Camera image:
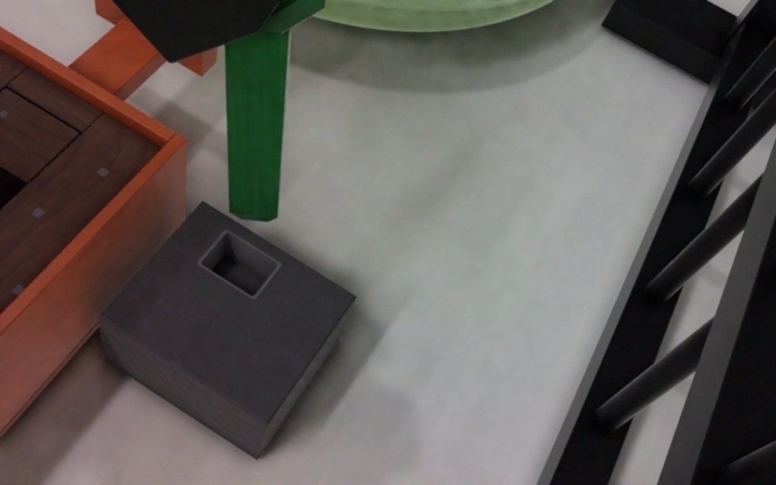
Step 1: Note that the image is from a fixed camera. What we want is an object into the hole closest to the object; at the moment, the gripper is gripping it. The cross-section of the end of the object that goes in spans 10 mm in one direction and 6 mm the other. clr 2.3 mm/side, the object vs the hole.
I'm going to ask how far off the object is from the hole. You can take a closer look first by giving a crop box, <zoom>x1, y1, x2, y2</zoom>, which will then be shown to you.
<zoom>80, 30, 380, 330</zoom>
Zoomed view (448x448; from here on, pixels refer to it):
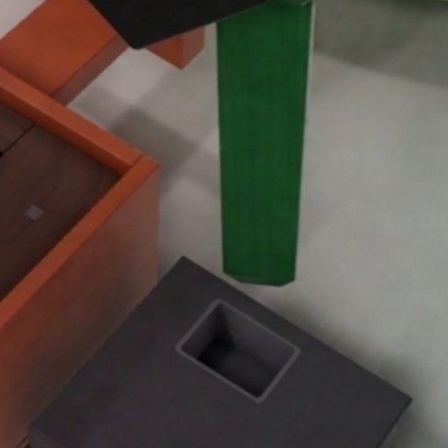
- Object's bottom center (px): x=261, y=279
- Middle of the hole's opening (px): x=238, y=349
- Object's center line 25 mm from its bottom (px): x=263, y=168
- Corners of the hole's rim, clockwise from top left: x=219, y=301, x=296, y=350, x=258, y=399, x=179, y=349
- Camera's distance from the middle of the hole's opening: 20.1 cm
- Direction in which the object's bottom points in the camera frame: [-0.14, 0.53, 0.84]
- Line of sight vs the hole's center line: 29°
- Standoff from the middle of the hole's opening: 23 mm
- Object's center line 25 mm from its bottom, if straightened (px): x=278, y=173
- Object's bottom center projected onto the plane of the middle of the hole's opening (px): x=249, y=356
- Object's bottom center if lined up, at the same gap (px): x=249, y=271

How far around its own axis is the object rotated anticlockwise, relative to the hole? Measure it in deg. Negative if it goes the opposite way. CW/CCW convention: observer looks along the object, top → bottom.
28

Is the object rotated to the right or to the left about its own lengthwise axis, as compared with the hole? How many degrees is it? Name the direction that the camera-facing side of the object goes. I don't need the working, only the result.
28° right

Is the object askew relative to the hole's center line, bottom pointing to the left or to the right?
Right

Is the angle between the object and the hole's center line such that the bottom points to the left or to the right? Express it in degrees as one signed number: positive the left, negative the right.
-4

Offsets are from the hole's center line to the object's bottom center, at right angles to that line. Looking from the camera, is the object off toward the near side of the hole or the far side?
Near side

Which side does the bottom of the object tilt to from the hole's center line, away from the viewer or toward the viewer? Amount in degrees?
1° toward
